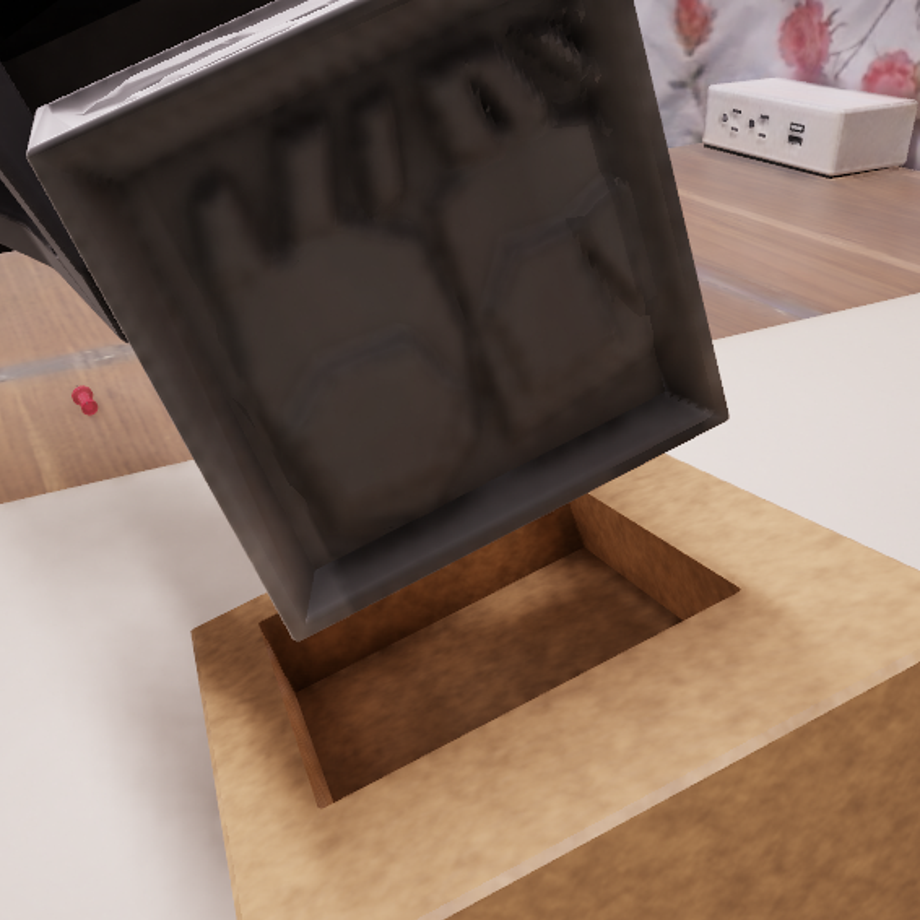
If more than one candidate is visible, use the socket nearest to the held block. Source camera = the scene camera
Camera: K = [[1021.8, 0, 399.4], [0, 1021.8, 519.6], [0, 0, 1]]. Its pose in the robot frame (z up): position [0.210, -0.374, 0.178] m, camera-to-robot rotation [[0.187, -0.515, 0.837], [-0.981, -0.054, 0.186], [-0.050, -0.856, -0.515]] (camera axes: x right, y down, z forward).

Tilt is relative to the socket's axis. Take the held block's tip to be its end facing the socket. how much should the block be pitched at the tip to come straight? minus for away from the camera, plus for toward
+8°
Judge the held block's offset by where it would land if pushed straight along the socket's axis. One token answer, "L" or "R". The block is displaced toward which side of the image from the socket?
R
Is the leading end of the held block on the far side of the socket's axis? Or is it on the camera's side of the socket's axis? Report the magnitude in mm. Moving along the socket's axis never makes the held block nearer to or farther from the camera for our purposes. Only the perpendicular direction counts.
6.1 mm to the camera's side
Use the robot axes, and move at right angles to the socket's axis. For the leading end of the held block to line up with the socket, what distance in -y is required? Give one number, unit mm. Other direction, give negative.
-6.9
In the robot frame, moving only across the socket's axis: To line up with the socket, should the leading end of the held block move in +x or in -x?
+x
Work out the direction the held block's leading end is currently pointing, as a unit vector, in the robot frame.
[0.07, -0.30, -0.95]
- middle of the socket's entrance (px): (462, 608)
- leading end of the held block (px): (438, 445)
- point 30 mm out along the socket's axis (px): (383, 426)
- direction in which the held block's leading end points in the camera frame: [0.35, 0.79, 0.50]
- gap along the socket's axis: 26.6 mm
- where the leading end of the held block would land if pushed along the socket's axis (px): (507, 612)
